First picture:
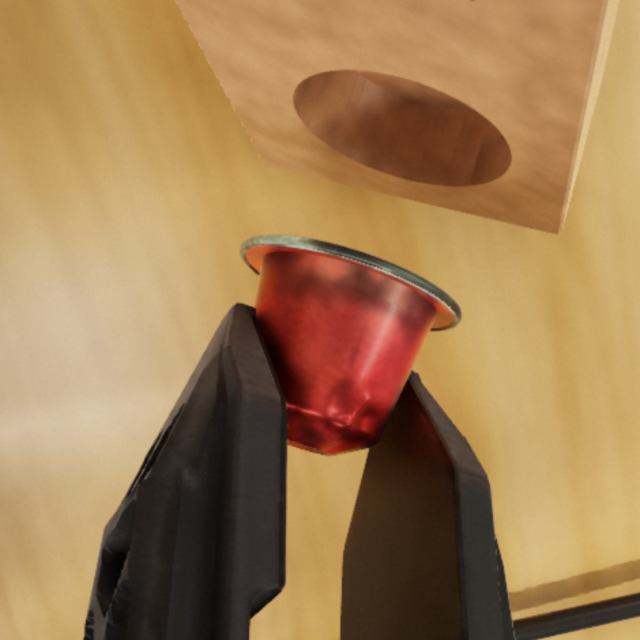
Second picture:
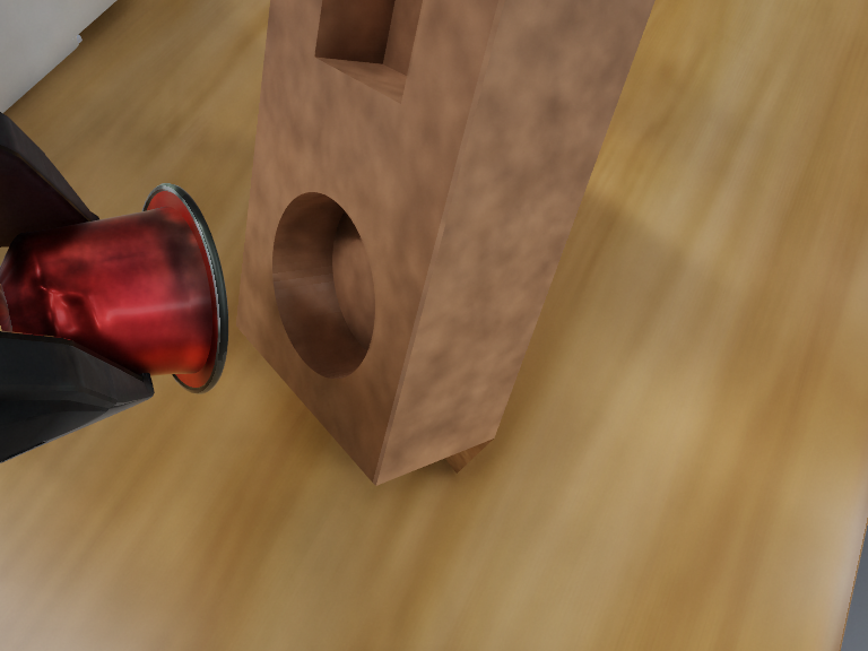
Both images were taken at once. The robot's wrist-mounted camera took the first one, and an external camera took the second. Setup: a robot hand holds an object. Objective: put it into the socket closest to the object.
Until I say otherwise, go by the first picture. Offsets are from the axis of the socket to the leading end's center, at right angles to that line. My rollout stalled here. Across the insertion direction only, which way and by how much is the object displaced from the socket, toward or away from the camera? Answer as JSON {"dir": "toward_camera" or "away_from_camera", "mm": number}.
{"dir": "toward_camera", "mm": 4.1}
